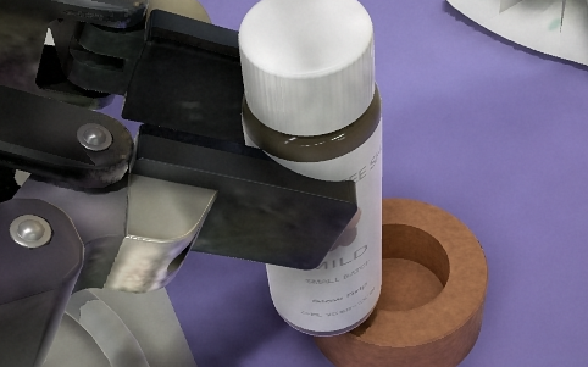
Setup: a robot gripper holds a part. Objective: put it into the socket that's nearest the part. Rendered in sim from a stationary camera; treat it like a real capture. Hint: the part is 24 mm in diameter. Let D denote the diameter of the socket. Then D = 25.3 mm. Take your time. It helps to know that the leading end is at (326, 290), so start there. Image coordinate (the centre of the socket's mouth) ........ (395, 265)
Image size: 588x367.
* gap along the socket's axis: 7.1 mm

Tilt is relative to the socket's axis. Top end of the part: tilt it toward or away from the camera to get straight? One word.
away

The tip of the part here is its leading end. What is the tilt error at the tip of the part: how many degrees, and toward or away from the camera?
4° away from the camera
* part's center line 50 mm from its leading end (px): (313, 138)
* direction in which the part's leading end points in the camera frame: [0.03, 0.67, 0.74]
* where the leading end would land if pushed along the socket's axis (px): (327, 309)

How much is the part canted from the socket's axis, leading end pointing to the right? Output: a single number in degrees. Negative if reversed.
0

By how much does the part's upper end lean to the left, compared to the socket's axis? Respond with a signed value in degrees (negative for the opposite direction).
0
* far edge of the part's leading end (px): (327, 245)
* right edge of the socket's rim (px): (450, 265)

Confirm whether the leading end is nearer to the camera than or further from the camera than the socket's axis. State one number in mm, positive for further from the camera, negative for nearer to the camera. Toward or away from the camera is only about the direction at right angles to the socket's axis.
-12.1
